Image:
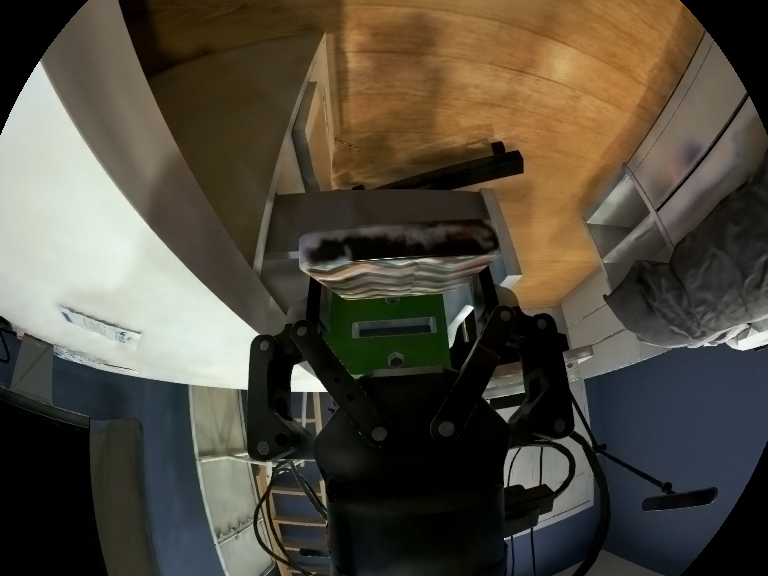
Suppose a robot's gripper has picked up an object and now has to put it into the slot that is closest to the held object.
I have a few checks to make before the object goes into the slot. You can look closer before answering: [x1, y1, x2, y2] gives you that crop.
[270, 90, 540, 360]
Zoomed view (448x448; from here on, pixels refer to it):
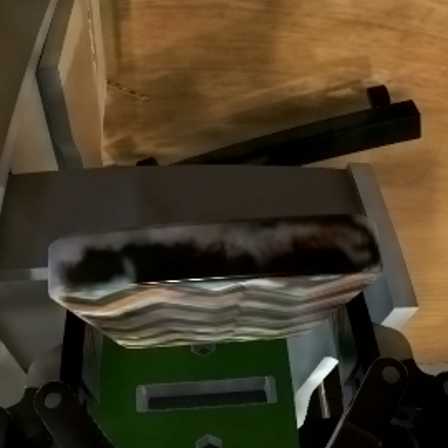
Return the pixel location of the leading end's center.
(214,326)
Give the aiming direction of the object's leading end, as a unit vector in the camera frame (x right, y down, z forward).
[0.05, 0.16, 0.99]
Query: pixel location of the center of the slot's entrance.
(205,394)
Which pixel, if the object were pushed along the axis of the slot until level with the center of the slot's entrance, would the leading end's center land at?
(218,394)
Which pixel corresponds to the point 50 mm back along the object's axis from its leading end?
(214,302)
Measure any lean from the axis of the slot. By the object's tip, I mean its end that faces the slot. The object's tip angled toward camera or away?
away
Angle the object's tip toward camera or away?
toward
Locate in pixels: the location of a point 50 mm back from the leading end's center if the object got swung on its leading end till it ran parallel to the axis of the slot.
(210,265)
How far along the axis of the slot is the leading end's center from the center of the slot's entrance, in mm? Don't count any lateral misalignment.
Unclear from this far: roughly 79 to 110 mm. A closer look would help.
